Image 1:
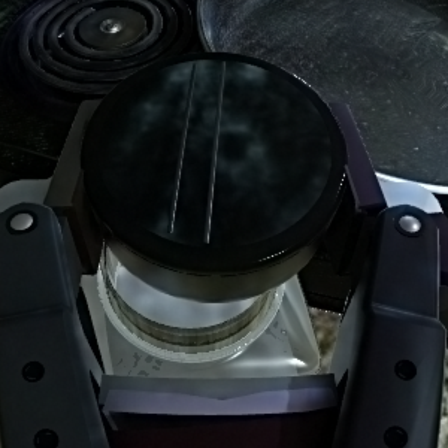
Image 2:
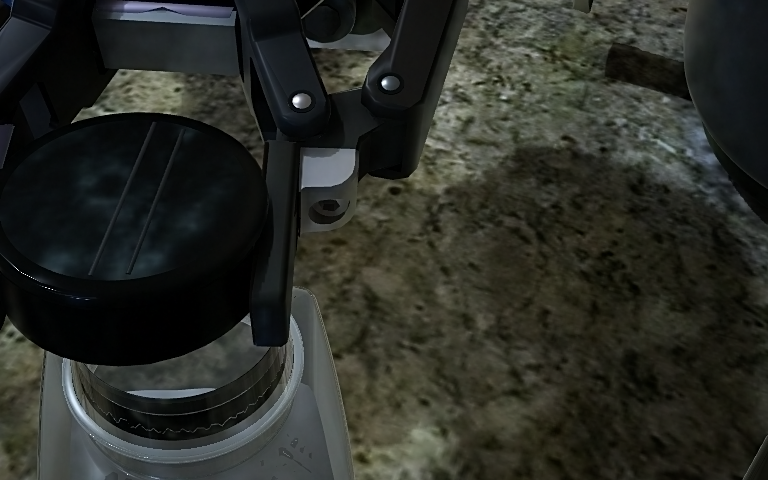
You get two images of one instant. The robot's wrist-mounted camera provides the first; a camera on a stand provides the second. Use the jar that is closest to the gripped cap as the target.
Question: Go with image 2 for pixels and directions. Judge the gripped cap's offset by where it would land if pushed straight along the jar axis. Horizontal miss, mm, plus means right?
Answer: -7 mm

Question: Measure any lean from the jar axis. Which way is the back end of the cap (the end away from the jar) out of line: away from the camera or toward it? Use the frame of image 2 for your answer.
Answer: Away from the camera

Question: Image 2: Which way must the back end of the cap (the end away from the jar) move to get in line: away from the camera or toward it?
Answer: Toward it

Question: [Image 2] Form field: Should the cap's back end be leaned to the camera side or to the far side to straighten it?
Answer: The back end should be leaned 2° to the camera side.

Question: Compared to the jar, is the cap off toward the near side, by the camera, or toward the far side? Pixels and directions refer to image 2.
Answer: Toward the near side, 2 mm.

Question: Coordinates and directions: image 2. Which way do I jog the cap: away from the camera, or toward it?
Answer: away

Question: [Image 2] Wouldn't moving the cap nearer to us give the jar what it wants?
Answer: No
